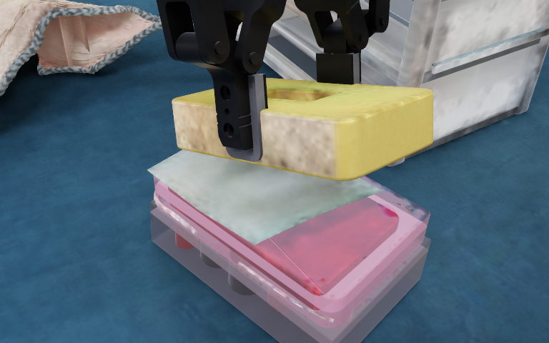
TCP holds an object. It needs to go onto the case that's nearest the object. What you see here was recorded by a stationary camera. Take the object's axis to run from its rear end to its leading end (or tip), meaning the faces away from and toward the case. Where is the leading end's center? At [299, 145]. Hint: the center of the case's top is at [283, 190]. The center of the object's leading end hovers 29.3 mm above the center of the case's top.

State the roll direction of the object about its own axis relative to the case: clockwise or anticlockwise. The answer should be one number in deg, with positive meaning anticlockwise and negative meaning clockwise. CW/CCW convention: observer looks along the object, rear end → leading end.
-1
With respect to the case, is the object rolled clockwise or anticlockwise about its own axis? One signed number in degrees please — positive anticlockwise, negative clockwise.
-1
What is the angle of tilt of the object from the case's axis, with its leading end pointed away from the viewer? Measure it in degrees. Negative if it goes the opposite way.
-23
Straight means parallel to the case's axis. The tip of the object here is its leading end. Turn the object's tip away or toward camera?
away
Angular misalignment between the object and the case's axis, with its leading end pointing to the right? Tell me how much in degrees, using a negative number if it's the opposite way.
+7
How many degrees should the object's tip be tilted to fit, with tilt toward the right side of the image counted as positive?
-7°
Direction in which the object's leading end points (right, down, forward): [0.07, 0.95, 0.29]
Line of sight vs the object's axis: 75°
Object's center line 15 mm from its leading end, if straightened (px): [300, 120]
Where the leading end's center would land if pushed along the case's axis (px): [295, 190]
